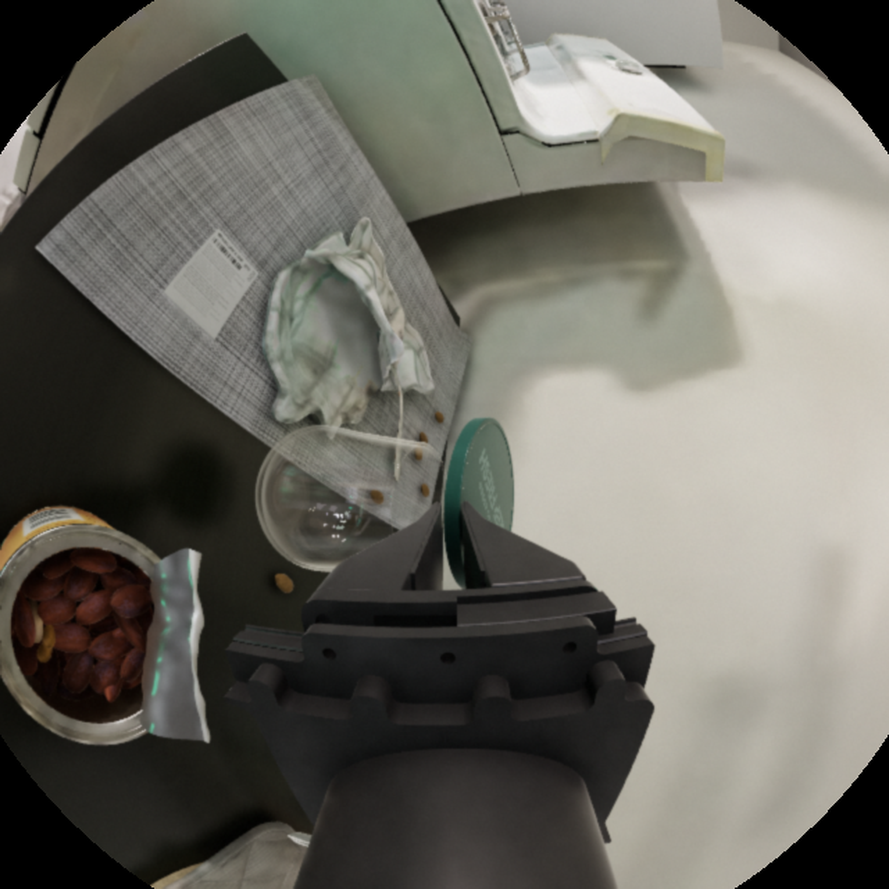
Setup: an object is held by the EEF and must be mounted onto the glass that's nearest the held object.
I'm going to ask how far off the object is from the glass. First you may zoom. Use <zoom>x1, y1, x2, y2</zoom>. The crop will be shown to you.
<zoom>280, 420, 520, 660</zoom>
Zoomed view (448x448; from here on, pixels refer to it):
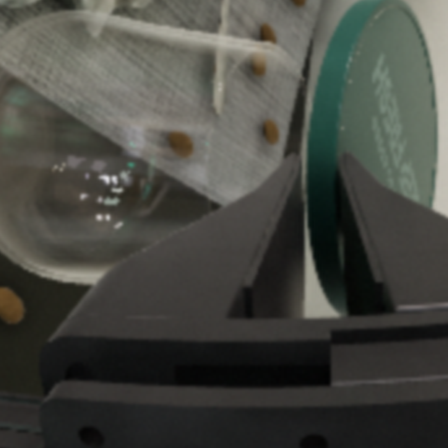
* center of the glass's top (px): (270, 163)
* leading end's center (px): (373, 159)
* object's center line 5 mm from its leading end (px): (391, 160)
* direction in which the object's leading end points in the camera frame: [-0.91, 0.01, 0.42]
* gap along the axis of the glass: 31.4 mm
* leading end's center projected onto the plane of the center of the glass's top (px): (270, 154)
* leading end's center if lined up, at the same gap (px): (373, 168)
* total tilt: 1 degree
